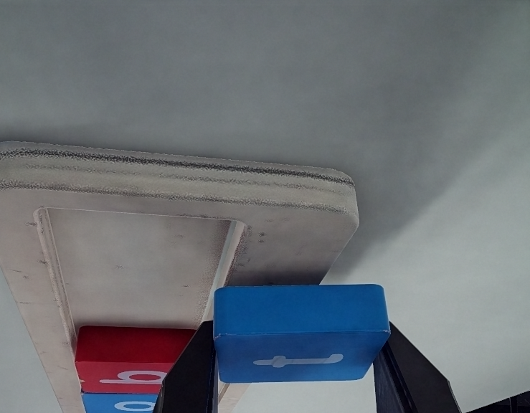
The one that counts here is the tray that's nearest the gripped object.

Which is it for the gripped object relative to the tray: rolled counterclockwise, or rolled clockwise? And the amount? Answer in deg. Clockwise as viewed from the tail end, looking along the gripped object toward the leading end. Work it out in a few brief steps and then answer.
Across its leading end, its midline runs from (216, 317) to (370, 314)
Matched to the tray, that would run from (217, 312) to (367, 319)
So it's rolled about 10° counterclockwise
=> 10 degrees counterclockwise
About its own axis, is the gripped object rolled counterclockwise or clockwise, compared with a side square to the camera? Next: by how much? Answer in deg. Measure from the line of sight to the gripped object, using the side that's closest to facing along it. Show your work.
Across its leading end, its midline runs from (216, 317) to (370, 314)
Square to the camera, that would run from (217, 320) to (371, 312)
So it's rolled about 5° clockwise
=> 5 degrees clockwise
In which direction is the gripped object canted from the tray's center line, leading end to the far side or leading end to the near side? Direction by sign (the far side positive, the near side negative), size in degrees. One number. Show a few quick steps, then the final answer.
Leading end at (293, 316)
10 mm back along its center line: (297, 364)
If it were straight, that would be at (297, 364)
The difference has a component of 0.1 px to the near side
At about 1.58 px/mm, that's 0.1 / 1.58 = 0.1 mm
Its tail end leans asin(0.1 / 10) = 1° that way, so its leading end points to the far side
=> 1
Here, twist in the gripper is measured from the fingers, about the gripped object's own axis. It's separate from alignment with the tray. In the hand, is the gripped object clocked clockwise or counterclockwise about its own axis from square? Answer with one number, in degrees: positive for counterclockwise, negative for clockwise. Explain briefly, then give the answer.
Across its leading end, its midline runs from (216, 317) to (370, 314)
Square in the fingers, that would run from (216, 317) to (370, 315)
So it's rolled about 1° counterclockwise
=> 1
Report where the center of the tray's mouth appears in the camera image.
(140, 296)
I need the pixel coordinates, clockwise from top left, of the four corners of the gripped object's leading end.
(213, 286), (386, 282), (357, 340), (220, 343)
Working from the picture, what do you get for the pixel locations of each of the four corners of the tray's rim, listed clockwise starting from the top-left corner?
(34, 207), (246, 221), (202, 348), (70, 345)
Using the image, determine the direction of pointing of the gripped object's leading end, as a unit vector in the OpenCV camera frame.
[-0.03, -0.85, 0.53]
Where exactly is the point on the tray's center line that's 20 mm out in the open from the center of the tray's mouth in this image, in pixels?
(132, 393)
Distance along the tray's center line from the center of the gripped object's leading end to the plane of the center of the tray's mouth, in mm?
4.9 mm
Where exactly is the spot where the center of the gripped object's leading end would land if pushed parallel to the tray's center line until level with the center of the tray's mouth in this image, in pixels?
(292, 294)
